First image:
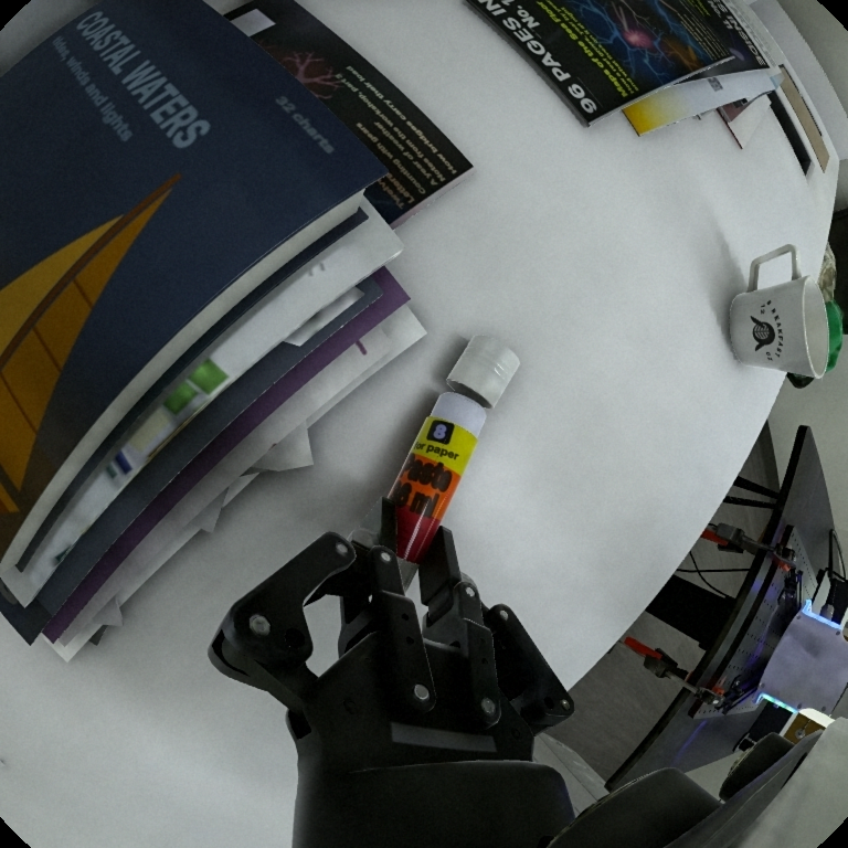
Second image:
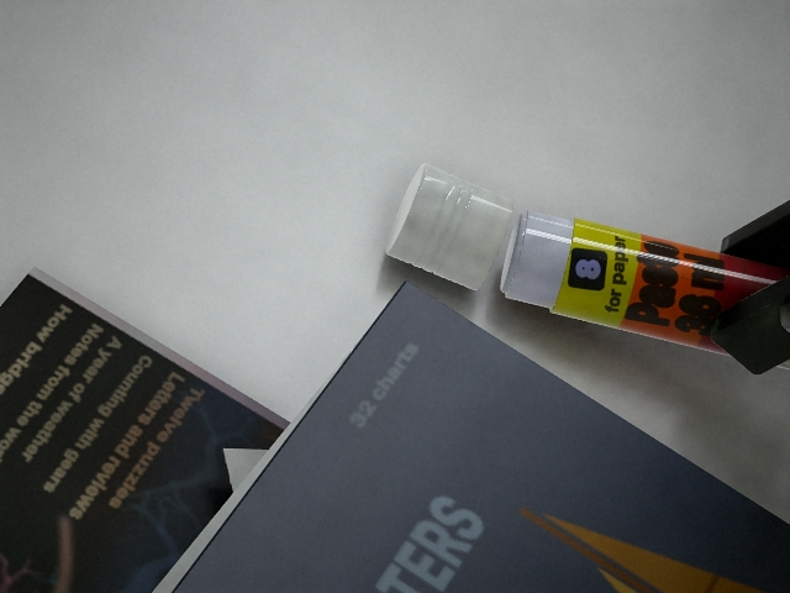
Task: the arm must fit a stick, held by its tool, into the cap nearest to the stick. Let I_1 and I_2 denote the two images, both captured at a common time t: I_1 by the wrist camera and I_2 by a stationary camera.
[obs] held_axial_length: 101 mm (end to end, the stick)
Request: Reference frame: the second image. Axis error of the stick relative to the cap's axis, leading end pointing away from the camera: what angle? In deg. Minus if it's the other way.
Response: 4

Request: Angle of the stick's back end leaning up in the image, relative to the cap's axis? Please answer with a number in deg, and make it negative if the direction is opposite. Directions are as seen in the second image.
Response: 9

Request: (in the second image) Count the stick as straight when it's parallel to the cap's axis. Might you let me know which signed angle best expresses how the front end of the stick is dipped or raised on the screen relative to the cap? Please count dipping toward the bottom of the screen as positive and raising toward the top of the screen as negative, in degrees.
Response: +9°

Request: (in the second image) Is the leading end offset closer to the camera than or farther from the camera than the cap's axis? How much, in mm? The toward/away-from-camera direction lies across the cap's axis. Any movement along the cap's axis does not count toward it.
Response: Farther, 0.5 mm
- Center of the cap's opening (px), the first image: (469, 394)
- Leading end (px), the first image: (464, 403)
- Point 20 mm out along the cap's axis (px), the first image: (449, 426)
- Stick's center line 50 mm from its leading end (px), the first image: (423, 490)
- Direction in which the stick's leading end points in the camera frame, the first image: [0.43, -0.88, 0.22]
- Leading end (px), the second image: (509, 252)
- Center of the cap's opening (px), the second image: (493, 245)
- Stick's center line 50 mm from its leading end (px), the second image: (672, 291)
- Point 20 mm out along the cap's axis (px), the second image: (554, 271)
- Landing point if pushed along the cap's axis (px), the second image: (493, 245)
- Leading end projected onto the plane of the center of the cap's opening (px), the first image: (469, 394)

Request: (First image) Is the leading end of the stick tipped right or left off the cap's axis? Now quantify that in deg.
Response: Left, 6°
